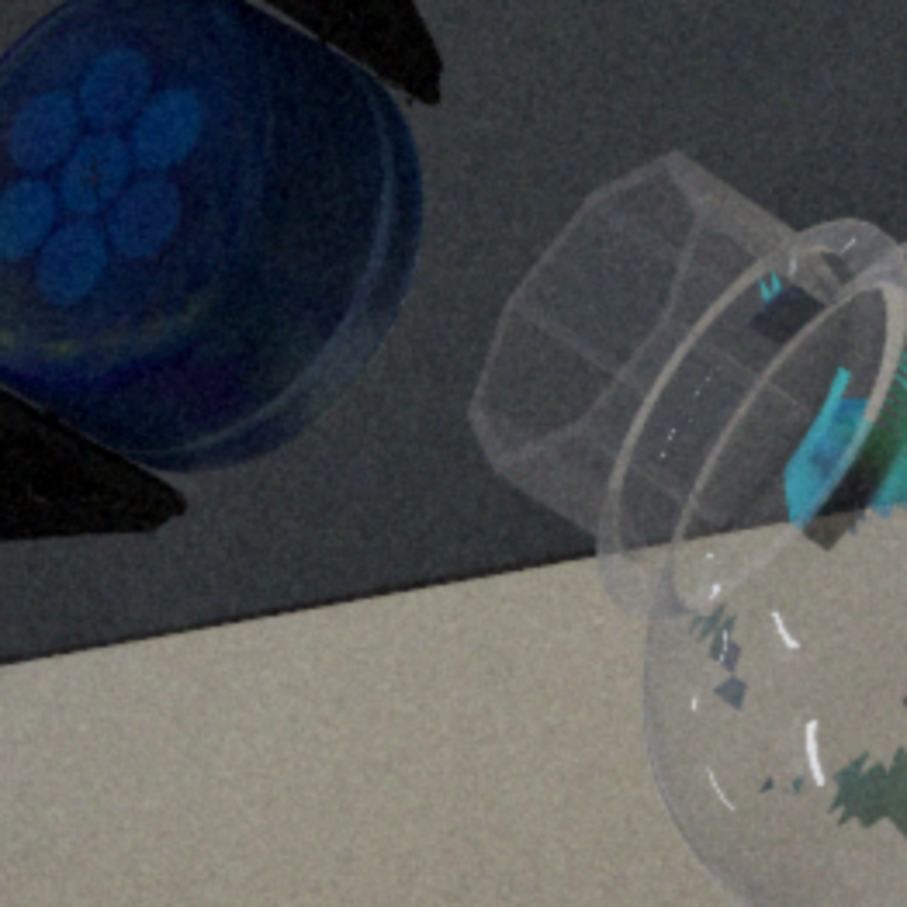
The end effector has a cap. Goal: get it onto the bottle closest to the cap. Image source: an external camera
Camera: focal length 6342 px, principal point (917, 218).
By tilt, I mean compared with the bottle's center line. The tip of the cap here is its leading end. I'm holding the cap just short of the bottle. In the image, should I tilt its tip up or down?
Down

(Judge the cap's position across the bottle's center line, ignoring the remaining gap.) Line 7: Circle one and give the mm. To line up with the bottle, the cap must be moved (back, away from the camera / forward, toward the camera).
Forward, toward the camera, 8.4 mm

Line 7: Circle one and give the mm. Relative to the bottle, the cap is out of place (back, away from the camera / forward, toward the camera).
Back, away from the camera, 8.4 mm

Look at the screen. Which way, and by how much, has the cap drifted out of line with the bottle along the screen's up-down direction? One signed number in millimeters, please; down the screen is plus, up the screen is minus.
+10.2 mm

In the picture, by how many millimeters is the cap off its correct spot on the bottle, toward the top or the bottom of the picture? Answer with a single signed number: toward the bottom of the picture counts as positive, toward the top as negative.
+10.2 mm

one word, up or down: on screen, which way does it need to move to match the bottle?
up

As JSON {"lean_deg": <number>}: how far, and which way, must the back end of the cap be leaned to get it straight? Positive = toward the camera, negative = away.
{"lean_deg": -25.2}

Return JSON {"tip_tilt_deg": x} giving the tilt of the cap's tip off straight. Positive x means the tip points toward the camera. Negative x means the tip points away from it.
{"tip_tilt_deg": -25.2}
